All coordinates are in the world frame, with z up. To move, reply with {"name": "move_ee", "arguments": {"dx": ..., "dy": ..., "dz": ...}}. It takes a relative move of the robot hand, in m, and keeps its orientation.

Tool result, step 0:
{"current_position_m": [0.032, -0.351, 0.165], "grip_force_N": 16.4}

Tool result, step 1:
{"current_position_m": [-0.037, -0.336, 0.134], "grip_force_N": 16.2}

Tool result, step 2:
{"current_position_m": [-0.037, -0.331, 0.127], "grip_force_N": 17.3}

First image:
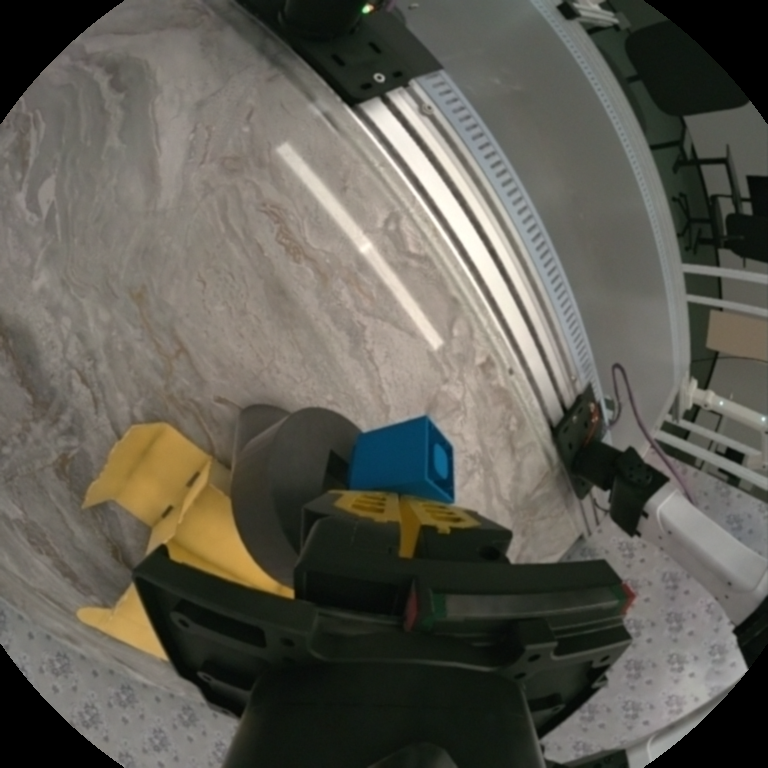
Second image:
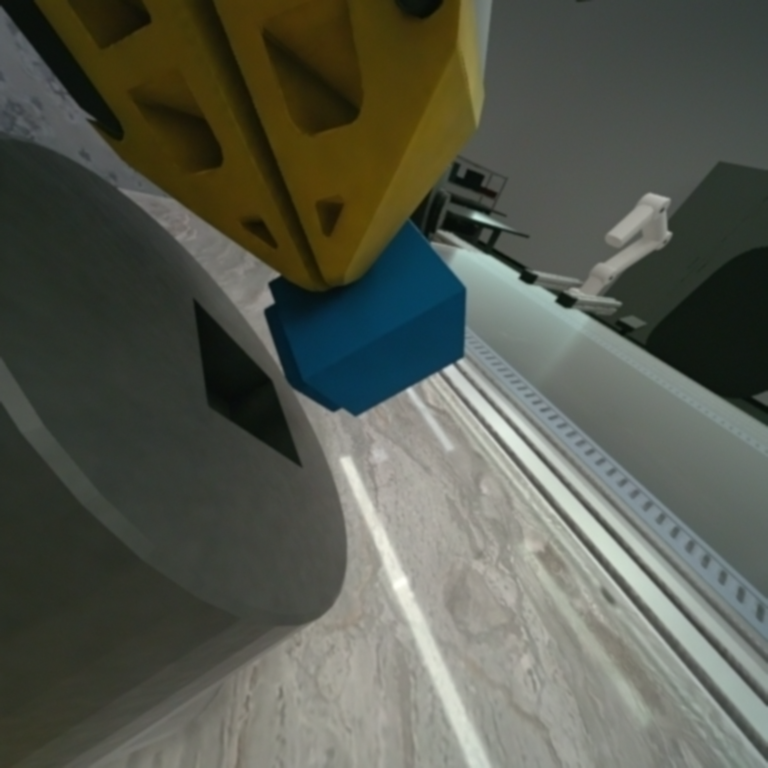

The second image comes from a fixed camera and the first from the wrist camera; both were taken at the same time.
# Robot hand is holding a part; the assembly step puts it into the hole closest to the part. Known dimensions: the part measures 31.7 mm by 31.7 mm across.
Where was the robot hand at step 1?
[-0.037, -0.336, 0.134]
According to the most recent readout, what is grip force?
17.3 N
